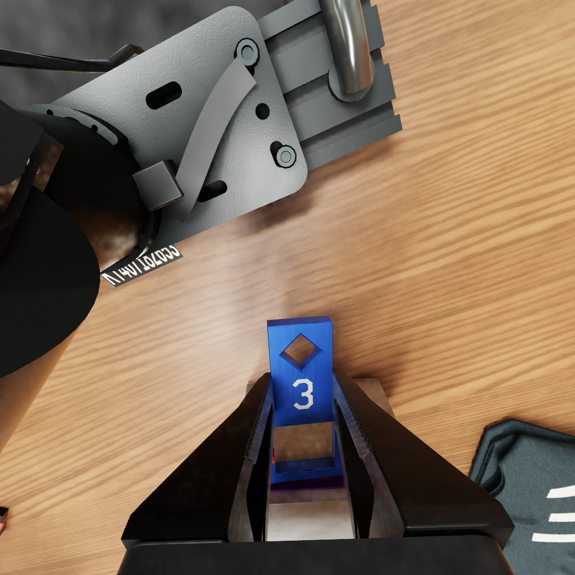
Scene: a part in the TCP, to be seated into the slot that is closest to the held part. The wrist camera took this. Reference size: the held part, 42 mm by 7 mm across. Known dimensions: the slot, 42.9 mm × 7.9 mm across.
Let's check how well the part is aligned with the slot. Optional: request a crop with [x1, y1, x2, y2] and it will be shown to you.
[140, 250, 430, 540]
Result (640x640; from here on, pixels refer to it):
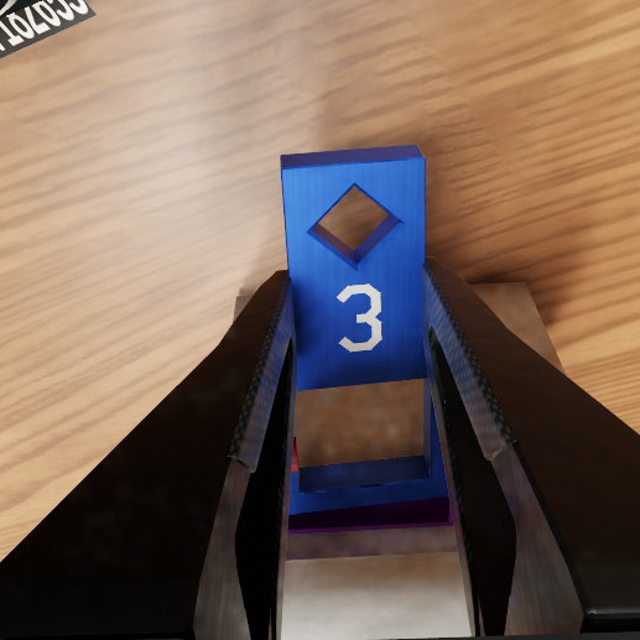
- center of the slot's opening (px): x=363, y=508
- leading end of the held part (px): x=364, y=492
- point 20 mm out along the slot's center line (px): x=362, y=452
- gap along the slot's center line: 5 mm
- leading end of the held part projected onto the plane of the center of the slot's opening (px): x=364, y=506

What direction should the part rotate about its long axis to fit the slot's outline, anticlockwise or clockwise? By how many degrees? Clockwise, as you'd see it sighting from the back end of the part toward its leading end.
clockwise, 4 degrees

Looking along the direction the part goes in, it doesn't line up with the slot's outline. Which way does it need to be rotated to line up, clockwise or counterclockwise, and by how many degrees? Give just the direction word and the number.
clockwise 4

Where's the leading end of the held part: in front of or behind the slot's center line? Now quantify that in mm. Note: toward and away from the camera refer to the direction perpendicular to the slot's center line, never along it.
behind, 1 mm

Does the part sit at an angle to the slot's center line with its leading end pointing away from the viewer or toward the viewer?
toward

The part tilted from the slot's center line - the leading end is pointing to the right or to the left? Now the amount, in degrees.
right, 1 degree

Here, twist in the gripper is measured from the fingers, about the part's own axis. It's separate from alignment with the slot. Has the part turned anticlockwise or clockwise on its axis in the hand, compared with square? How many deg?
anticlockwise, 5 degrees
